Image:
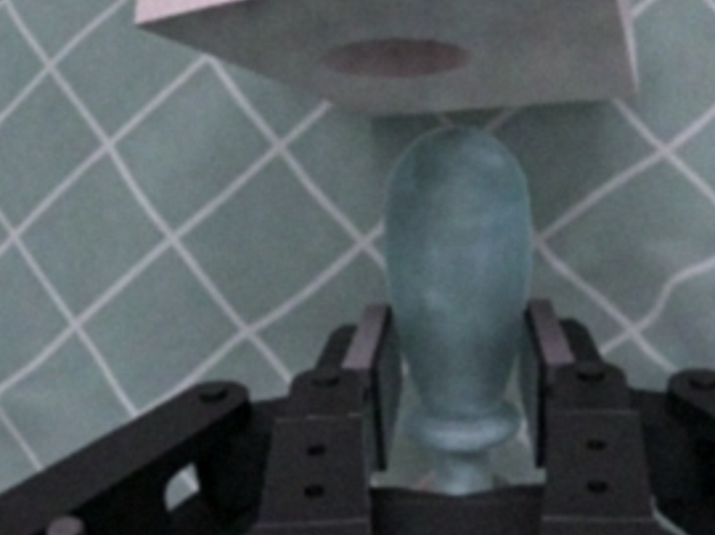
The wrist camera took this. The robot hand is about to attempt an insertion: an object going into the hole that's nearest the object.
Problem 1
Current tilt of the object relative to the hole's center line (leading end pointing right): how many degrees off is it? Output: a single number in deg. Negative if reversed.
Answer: -0.6
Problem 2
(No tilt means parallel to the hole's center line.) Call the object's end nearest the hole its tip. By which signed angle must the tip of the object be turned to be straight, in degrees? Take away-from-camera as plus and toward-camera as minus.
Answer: +6.5°
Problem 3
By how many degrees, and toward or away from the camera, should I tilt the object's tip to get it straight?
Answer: 6.5 degrees, away from the camera.
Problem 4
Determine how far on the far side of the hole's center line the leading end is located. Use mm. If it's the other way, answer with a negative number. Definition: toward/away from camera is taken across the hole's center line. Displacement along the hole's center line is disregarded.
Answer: 1.7
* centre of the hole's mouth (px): [395, 59]
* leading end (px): [454, 125]
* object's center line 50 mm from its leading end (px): [460, 355]
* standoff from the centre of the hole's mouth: 14.3 mm
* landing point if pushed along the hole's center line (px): [453, 60]
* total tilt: 6.5°
